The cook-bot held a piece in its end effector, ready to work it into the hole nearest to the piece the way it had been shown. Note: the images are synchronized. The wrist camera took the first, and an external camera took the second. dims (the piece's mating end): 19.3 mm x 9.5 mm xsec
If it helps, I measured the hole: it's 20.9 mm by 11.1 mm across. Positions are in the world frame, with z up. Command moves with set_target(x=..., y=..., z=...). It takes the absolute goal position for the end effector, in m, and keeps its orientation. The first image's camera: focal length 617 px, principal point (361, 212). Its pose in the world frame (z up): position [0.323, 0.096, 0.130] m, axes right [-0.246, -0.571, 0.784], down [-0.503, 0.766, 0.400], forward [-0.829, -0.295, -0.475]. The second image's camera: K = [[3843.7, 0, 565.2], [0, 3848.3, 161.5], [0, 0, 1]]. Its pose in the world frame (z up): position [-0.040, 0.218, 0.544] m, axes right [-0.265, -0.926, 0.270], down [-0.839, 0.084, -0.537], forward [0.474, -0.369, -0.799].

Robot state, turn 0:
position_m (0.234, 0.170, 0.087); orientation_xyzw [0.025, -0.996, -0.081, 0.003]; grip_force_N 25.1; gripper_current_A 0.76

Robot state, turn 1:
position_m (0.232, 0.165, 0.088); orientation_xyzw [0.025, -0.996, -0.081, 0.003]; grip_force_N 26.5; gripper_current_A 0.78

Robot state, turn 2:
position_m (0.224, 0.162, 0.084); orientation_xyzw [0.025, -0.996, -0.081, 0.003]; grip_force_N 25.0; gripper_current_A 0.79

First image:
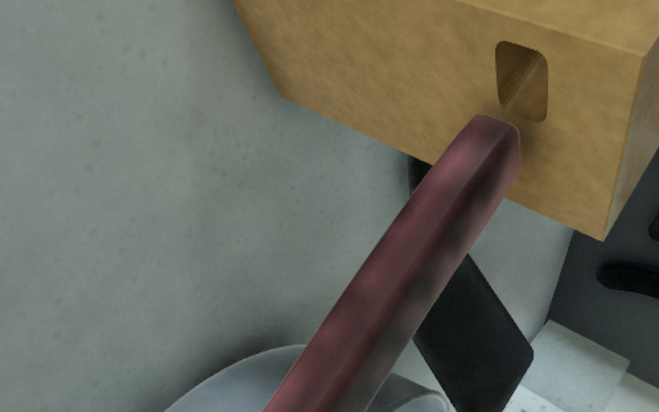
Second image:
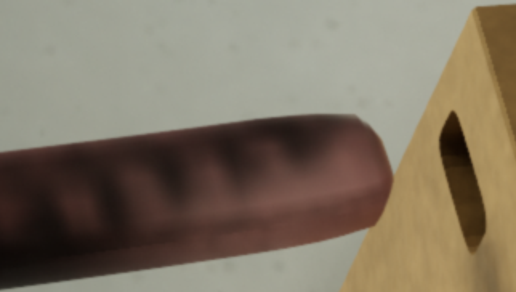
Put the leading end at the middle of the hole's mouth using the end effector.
set_target(x=0.222, y=0.149, z=0.080)
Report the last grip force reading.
25.0 N
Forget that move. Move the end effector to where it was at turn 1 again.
set_target(x=0.232, y=0.165, z=0.088)
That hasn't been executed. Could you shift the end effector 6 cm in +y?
set_target(x=0.224, y=0.222, z=0.084)
